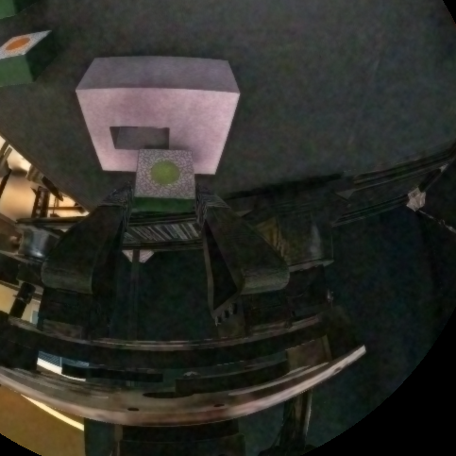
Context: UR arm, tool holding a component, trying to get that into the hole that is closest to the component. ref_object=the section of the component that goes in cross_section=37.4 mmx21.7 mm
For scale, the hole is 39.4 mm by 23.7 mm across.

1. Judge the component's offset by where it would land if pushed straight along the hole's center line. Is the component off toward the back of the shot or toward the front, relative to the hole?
Toward the back
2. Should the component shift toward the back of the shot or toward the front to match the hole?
Toward the front
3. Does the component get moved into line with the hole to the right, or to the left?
left
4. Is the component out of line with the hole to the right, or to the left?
right
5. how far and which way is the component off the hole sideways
18.7 mm right
